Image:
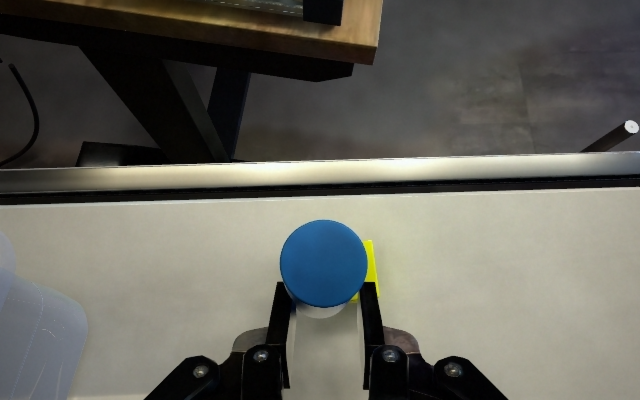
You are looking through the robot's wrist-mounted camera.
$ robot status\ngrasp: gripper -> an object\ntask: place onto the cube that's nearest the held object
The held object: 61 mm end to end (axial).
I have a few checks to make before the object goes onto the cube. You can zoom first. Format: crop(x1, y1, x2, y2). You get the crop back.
crop(220, 180, 400, 360)
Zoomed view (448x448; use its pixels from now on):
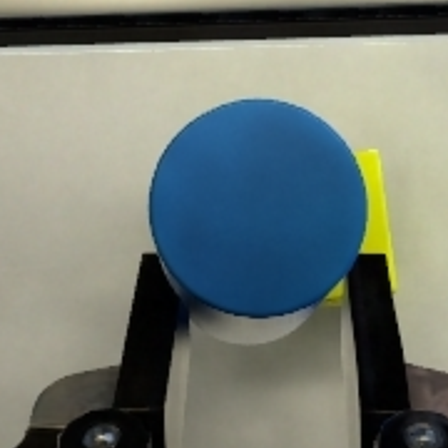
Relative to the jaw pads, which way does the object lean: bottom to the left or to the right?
left
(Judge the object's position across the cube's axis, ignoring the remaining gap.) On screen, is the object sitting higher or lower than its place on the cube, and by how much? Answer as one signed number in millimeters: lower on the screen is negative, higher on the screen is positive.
-7 mm
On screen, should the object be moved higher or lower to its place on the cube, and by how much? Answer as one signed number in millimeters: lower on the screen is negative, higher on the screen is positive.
+7 mm
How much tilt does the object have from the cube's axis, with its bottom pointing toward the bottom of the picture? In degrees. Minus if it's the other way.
1
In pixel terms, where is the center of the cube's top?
[317, 226]
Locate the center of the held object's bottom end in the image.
[247, 262]
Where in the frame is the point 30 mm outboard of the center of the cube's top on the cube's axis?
[334, 203]
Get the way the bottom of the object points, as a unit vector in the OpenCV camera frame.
[-0.04, 0.31, 0.95]
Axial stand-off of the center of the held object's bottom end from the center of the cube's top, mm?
Unclear when looking along the axis: probably 0 to 21 mm. A look from the side would help.
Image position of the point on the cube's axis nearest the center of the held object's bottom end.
[318, 224]
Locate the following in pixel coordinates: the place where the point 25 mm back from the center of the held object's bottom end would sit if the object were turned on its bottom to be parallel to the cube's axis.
[253, 247]
